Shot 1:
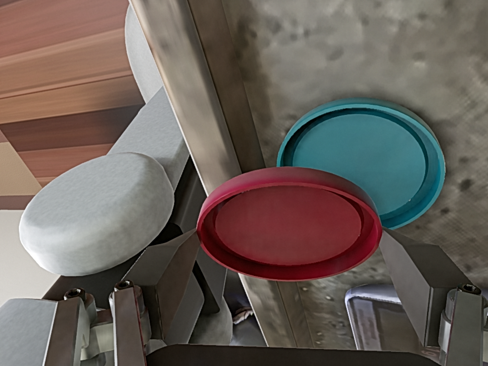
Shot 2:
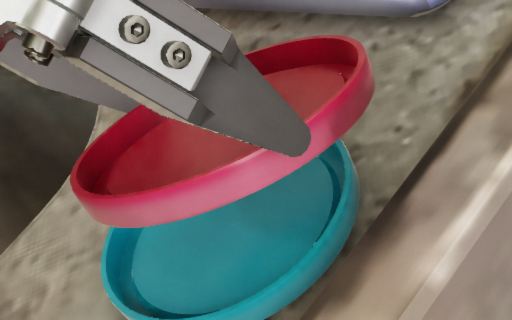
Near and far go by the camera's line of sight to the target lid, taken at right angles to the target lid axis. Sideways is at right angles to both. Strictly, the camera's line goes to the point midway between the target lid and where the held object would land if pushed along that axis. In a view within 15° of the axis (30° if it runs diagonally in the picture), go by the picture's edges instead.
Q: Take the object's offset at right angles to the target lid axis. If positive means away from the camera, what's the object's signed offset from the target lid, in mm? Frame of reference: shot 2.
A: -25 mm
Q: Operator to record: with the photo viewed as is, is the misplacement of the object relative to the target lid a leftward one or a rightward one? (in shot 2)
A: Rightward
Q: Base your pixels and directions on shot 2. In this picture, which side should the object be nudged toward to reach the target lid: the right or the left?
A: It should be nudged toward the left.
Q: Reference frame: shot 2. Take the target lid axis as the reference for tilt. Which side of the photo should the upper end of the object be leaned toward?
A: The left.
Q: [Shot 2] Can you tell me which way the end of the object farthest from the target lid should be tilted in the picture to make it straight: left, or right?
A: Left
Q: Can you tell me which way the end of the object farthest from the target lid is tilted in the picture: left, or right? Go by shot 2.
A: Right
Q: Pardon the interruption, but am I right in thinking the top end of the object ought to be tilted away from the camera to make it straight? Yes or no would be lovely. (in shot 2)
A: No
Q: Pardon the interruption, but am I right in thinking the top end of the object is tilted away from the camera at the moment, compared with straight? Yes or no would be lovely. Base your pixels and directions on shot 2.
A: Yes
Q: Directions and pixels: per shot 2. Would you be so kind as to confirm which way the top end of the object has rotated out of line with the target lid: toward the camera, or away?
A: Away
